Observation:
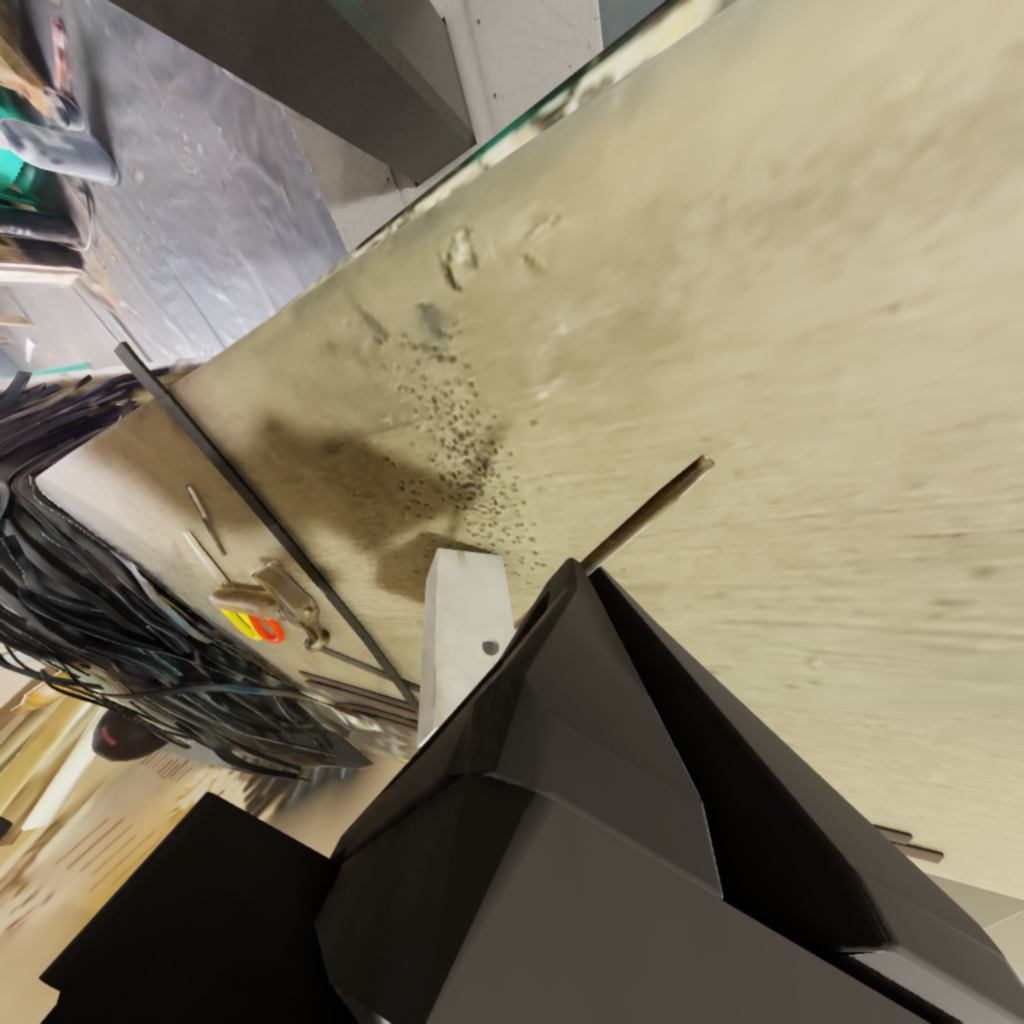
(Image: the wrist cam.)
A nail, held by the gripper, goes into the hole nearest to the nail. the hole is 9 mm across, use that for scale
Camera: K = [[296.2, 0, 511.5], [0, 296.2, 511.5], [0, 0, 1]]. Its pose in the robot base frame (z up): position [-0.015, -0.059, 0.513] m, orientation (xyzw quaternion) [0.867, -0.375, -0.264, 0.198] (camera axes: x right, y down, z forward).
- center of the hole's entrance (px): x=490, y=646
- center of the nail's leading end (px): x=518, y=626
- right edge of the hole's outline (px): x=499, y=647
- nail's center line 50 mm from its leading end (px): x=586, y=566
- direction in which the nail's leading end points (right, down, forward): [-0.42, 0.63, 0.65]
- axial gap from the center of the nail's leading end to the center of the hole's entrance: 32 mm
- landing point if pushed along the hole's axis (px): x=493, y=655
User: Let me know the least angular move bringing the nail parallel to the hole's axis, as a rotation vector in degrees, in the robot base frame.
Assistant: [-1, 2, 3]
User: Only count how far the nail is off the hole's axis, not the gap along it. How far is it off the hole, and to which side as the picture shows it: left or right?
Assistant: 1 mm to the right
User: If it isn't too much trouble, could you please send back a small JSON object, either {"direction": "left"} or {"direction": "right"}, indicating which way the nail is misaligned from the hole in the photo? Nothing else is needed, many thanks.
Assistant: {"direction": "right"}
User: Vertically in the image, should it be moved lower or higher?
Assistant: Higher
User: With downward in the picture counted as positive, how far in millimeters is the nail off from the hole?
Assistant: +4 mm
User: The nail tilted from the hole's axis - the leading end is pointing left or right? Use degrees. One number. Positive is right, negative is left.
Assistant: -3
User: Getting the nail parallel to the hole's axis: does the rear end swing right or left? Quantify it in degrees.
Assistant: left, 3°
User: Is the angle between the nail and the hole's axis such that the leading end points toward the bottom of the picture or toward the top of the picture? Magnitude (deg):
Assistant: up, 3°
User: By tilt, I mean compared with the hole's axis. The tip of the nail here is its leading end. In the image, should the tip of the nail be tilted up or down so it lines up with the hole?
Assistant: down
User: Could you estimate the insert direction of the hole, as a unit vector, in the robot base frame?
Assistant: [-0.97, -0.24, 0.00]
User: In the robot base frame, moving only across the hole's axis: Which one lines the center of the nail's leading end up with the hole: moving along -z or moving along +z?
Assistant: -z
